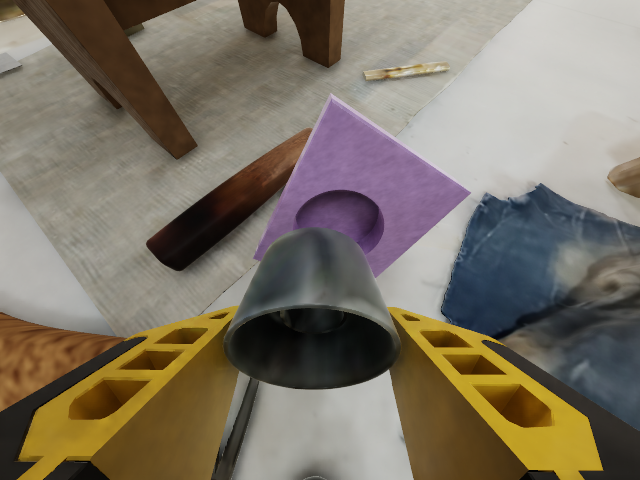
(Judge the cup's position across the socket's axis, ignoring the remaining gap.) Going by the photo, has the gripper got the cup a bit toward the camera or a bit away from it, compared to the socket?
A bit toward the camera, 3.8 mm.
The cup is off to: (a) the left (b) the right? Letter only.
a
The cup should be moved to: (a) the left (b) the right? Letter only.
b
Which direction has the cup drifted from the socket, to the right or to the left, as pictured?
It has drifted to the left.
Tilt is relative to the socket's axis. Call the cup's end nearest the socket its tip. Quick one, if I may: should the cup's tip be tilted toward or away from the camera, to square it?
Toward
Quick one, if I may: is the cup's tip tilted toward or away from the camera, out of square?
Away
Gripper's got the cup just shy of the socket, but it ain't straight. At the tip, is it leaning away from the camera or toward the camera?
Away
